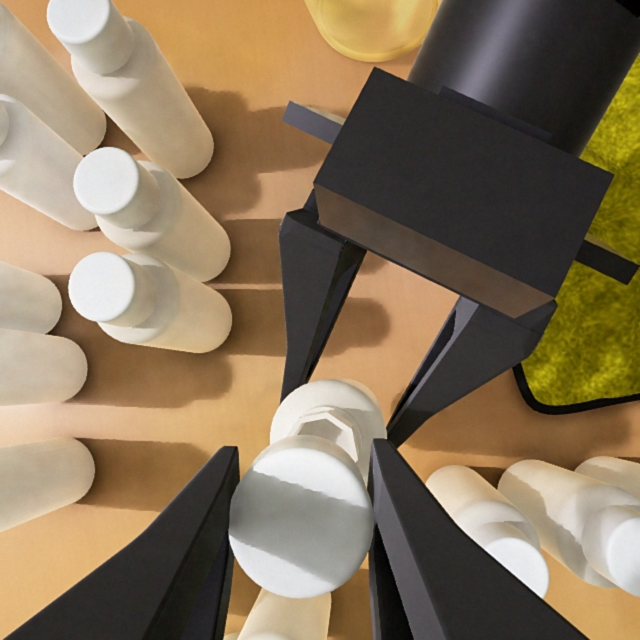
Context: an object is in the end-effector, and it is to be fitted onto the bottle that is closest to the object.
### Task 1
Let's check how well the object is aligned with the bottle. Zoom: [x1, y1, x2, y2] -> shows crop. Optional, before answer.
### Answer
[220, 330, 490, 600]
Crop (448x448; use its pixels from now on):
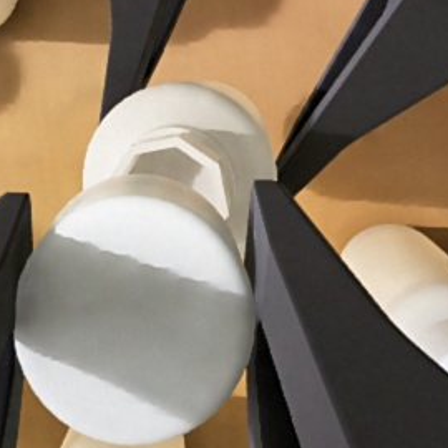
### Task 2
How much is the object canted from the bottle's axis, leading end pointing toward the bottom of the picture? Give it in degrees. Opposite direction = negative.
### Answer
0.2
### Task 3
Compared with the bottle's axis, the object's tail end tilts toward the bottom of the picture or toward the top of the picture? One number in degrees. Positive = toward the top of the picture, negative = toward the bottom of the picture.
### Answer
0.2
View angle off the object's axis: 10.8°
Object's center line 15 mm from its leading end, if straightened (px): (125, 304)
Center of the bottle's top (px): (165, 200)
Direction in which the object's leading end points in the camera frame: [0.00, 0.10, 1.00]
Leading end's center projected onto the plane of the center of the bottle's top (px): (161, 234)
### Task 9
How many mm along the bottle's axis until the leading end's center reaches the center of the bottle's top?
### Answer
Unclear when looking along the axis: probably 30 to 47 mm. A look from the side would settle it.
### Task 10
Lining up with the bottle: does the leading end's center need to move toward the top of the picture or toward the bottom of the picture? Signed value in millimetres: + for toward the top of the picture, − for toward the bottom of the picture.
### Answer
5
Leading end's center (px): (139, 277)
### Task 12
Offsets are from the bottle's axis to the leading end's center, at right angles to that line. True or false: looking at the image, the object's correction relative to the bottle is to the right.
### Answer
True
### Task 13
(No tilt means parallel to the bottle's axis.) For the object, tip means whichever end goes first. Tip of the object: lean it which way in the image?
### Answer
Right
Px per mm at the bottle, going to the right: 6.4
